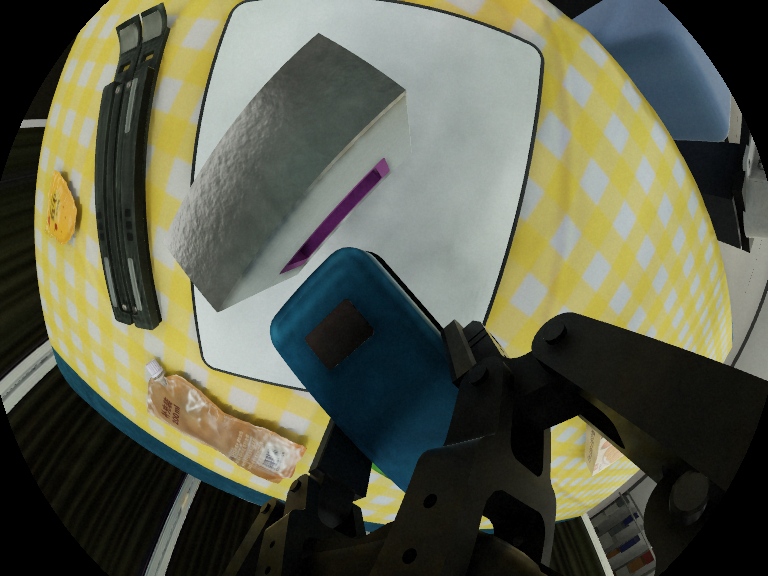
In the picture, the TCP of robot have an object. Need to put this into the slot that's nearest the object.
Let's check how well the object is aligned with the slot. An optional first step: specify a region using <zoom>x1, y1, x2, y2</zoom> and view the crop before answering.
<zoom>110, 20, 540, 450</zoom>
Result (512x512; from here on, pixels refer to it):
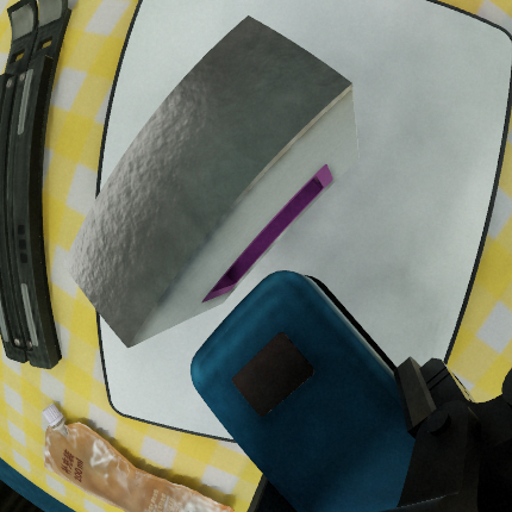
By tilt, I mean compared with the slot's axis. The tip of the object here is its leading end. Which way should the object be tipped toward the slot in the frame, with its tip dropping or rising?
dropping
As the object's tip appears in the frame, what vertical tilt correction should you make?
Tip tilted down
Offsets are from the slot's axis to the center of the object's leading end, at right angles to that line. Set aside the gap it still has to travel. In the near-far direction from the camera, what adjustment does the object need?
Move it farther from the camera.
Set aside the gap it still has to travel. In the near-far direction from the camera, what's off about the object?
It's too near the camera.
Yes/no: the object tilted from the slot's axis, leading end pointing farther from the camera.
Yes
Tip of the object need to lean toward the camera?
Yes
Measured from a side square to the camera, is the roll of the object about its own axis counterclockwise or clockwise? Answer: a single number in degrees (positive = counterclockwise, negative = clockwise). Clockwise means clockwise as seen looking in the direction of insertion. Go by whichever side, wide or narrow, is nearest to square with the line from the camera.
+25
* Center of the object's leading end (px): (241, 315)
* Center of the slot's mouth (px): (268, 236)
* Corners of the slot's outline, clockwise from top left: (315, 175), (324, 187), (234, 284), (210, 292)
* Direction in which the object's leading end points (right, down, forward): [-0.65, -0.75, 0.14]
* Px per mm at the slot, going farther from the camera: 0.6
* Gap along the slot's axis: 15 mm
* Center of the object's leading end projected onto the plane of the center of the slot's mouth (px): (212, 285)
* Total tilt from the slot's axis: 13°
